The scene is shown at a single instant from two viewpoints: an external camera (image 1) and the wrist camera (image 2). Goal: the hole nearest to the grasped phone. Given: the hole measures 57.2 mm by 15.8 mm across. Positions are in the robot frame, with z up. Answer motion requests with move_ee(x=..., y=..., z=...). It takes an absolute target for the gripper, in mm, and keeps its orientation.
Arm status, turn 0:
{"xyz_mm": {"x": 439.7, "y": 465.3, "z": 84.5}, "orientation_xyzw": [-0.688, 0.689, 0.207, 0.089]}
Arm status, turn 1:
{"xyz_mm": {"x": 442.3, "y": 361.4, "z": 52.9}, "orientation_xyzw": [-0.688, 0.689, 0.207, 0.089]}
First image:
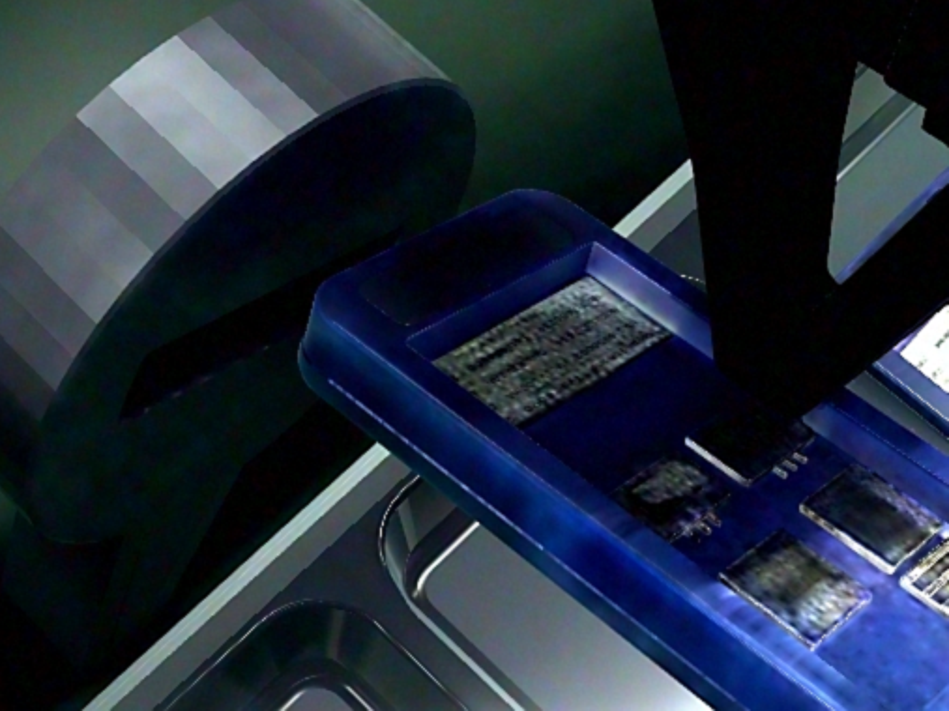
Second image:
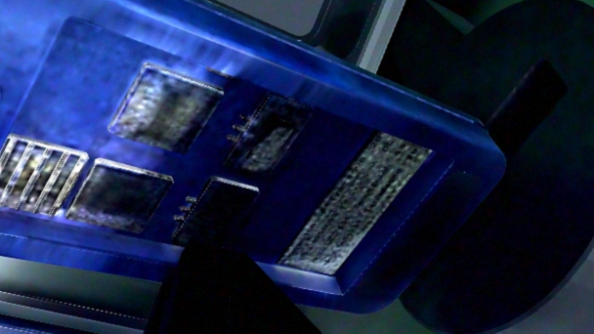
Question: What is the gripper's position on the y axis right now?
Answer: 361.4
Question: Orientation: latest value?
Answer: [-0.688, 0.689, 0.207, 0.089]
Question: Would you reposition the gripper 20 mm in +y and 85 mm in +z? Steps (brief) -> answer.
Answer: Now at {"x": 442.3, "y": 361.4, "z": 52.9}
Move by {"x": 0.0, "y": 20.0, "z": 85.0}
x: 442.3 + 0.0 = 442.3
y: 361.4 + 20.0 = 381.4
z: 52.9 + 85.0 = 137.9
Answer: move_ee(x=442.3, y=381.4, z=137.9)
